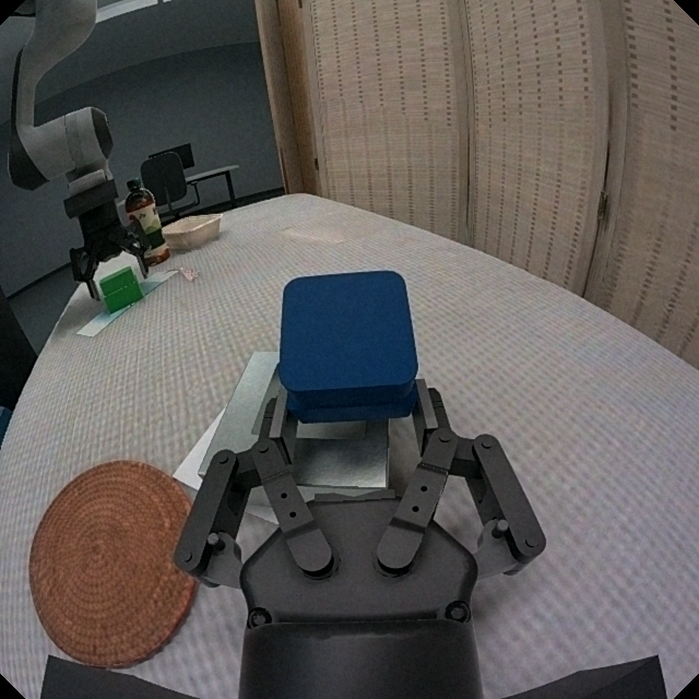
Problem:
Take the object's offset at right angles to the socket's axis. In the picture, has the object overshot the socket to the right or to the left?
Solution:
It has overshot to the right.
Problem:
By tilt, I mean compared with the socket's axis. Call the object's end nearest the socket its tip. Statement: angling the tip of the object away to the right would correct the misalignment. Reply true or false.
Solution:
false
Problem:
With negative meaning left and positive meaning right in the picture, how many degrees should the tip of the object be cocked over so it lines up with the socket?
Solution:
-3°
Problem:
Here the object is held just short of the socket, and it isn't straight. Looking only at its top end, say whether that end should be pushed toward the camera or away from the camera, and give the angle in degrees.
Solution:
Away from the camera, 28°
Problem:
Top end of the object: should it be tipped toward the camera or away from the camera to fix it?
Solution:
away
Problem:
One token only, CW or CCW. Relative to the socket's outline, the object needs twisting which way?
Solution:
CW
